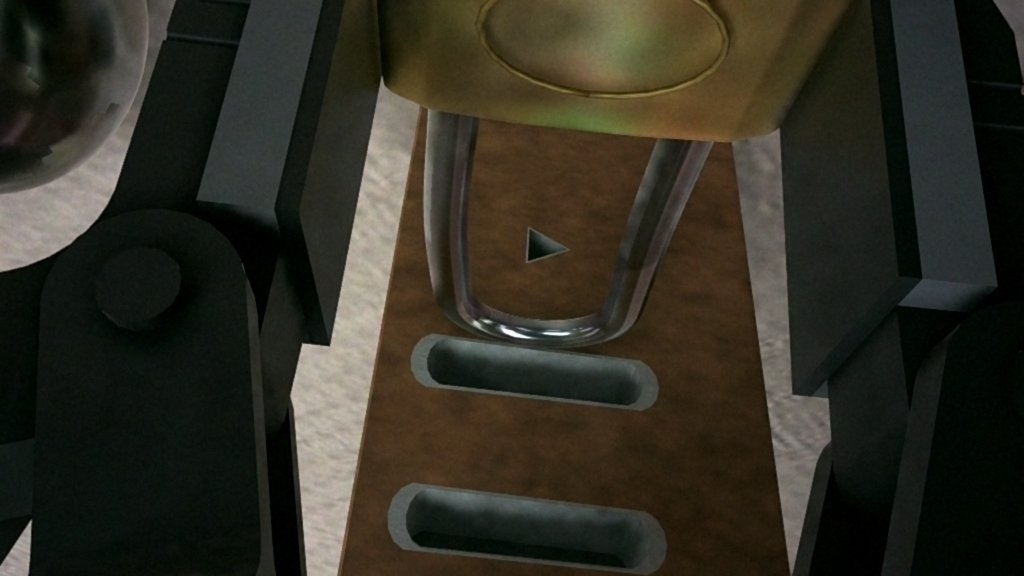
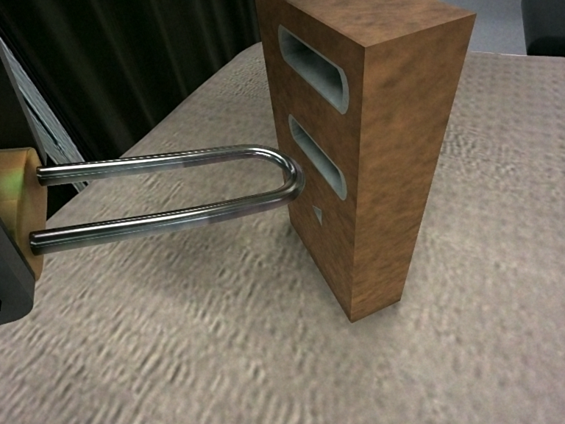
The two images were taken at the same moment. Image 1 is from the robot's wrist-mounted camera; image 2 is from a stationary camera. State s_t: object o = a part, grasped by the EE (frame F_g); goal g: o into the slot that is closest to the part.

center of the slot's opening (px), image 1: (535, 371)
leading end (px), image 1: (531, 339)
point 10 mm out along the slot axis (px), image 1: (544, 334)
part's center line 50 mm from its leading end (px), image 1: (566, 177)
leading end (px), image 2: (299, 167)
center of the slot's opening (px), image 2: (314, 153)
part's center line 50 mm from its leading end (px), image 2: (127, 192)
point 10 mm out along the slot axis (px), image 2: (285, 164)
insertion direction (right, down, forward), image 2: [0.92, -0.35, 0.18]
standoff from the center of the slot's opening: 0.006 m
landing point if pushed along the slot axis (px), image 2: (316, 160)
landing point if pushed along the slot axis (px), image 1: (526, 361)
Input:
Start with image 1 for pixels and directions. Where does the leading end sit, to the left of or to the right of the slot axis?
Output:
left
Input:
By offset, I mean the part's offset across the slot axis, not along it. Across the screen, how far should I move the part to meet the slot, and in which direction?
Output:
2 mm to the right
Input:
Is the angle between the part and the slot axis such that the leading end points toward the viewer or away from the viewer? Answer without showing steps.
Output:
away
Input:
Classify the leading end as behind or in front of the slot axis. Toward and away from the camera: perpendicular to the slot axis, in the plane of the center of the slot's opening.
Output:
behind
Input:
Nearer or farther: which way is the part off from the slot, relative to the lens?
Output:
Farther
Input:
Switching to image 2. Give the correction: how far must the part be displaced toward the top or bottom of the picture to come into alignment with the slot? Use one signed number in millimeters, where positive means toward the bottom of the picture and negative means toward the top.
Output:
-2 mm
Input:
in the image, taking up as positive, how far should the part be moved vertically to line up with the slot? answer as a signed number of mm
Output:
+2 mm
